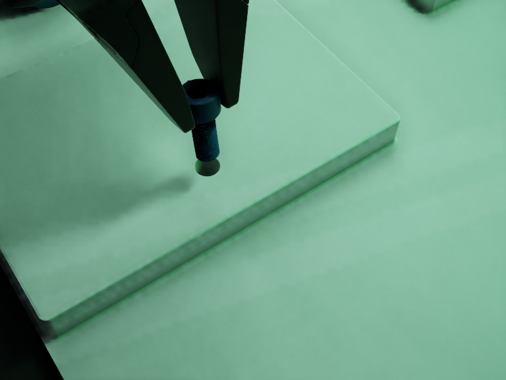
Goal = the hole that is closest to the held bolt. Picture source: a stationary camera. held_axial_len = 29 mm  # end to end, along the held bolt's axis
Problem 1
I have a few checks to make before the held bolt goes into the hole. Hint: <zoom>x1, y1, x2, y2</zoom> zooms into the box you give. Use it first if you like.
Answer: <zoom>130, 70, 270, 210</zoom>
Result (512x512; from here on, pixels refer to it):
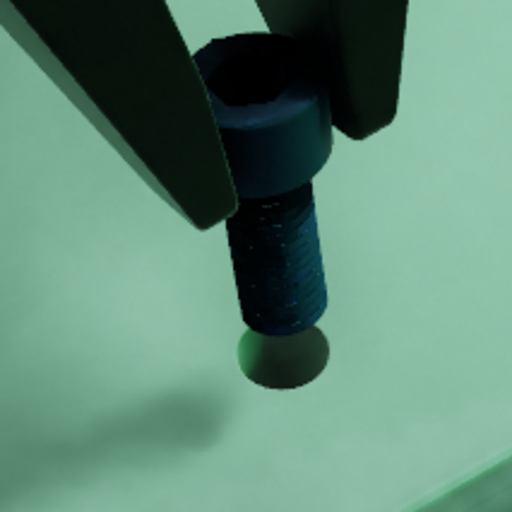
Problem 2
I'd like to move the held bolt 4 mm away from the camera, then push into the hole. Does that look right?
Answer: No. Tilt the held bolt's tail end 4° right and 6° toward the camera, pivoting on its leading end. Then make that move, and guide it straight in.
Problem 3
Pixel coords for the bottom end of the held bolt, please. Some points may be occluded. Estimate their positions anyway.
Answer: [284, 308]
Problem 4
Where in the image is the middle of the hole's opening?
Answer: [282, 351]
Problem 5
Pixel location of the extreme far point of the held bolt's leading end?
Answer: [283, 276]
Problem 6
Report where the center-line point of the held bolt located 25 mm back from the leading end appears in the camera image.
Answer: [253, 106]
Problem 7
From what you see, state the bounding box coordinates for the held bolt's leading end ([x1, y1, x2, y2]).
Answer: [241, 276, 328, 340]
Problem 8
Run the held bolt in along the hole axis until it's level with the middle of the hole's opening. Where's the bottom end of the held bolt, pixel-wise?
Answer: [289, 385]
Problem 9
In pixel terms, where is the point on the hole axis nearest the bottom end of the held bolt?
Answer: [278, 273]
